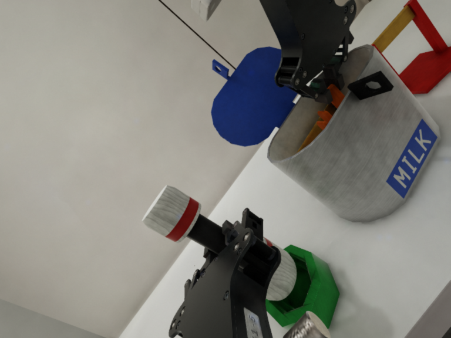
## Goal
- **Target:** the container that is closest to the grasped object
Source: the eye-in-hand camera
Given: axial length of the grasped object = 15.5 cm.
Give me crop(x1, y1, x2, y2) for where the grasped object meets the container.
crop(110, 108, 340, 338)
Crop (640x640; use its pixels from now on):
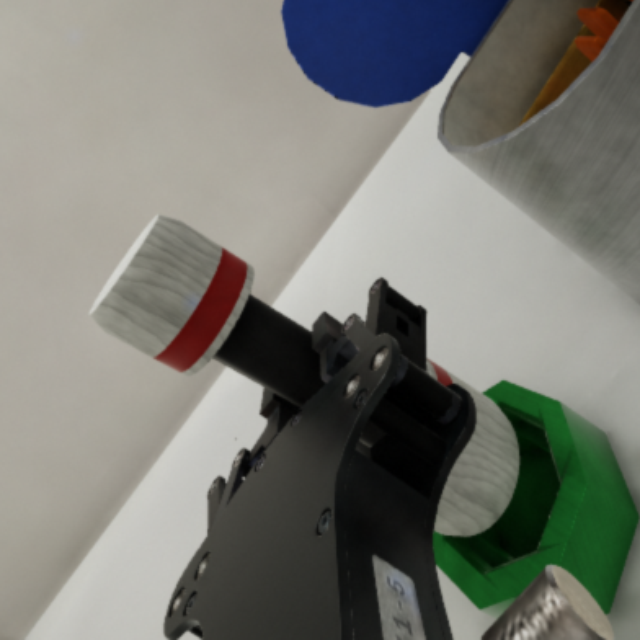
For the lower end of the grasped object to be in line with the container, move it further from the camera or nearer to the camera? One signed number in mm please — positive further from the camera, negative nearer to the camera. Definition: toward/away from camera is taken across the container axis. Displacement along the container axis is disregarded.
-4
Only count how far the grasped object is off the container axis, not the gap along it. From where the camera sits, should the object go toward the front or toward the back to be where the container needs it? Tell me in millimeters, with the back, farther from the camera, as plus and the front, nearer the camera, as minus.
-4 mm
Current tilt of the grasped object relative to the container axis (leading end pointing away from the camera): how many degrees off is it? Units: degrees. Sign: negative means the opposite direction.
1
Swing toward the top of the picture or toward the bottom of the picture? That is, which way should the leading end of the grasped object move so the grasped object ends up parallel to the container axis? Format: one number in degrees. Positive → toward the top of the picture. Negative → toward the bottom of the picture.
0
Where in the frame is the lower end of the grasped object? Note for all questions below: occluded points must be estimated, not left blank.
[469, 465]
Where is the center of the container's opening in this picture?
[492, 479]
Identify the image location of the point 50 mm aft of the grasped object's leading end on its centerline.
[374, 409]
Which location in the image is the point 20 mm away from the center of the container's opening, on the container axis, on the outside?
[455, 457]
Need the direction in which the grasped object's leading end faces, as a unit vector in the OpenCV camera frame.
[0.78, 0.57, 0.27]
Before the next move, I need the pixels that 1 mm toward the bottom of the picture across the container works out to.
2.7
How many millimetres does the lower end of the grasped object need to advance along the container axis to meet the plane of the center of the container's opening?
10 mm
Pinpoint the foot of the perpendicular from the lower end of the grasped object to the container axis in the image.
[475, 469]
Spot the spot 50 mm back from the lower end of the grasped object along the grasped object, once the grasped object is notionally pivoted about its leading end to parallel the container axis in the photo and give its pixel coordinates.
[373, 407]
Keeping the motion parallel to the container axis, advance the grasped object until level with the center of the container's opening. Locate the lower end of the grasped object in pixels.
[486, 475]
